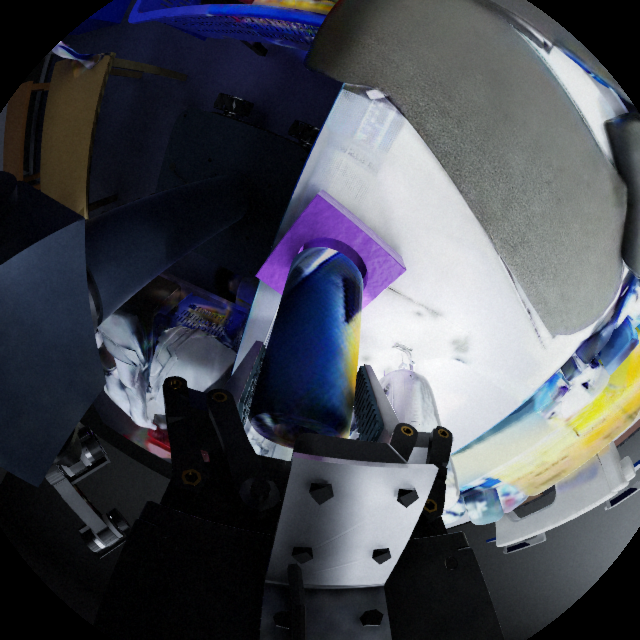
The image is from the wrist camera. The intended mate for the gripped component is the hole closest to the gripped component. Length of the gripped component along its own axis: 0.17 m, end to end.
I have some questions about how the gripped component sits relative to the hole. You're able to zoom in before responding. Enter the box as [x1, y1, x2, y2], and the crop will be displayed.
[190, 210, 490, 510]
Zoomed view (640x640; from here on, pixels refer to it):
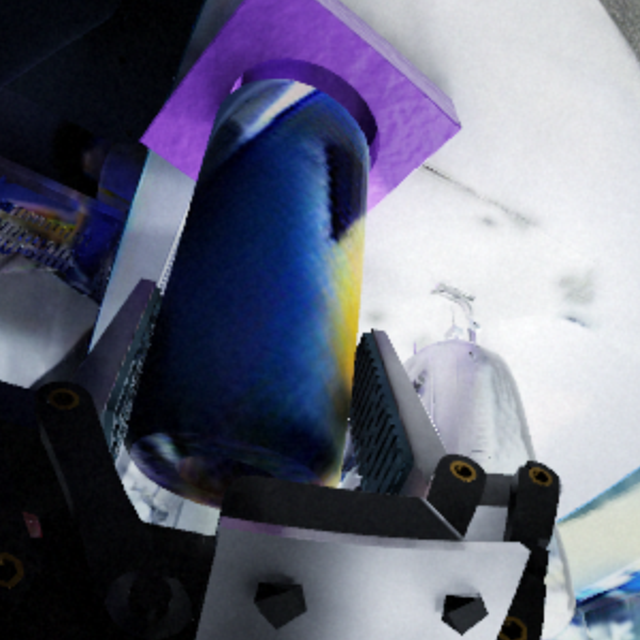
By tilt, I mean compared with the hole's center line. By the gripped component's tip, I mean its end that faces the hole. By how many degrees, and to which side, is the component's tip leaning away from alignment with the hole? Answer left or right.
4 degrees, left
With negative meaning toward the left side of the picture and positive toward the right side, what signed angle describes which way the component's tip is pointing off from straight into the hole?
-4°
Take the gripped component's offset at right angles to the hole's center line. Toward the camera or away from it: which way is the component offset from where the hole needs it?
Away
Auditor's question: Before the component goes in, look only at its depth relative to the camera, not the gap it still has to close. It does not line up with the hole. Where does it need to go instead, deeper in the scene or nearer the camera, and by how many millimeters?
Nearer the camera, 4 mm
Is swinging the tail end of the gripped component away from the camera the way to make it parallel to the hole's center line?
No
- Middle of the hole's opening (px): (304, 128)
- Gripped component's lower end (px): (293, 142)
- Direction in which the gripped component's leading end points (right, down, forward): [0.08, -0.63, 0.77]
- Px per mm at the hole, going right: 2.0
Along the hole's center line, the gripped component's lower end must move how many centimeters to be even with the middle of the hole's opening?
Can't tell exactly from this far: about 0 to 1.8 cm. A closer look would settle it.
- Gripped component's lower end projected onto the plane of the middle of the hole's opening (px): (295, 134)
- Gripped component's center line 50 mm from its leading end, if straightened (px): (278, 195)
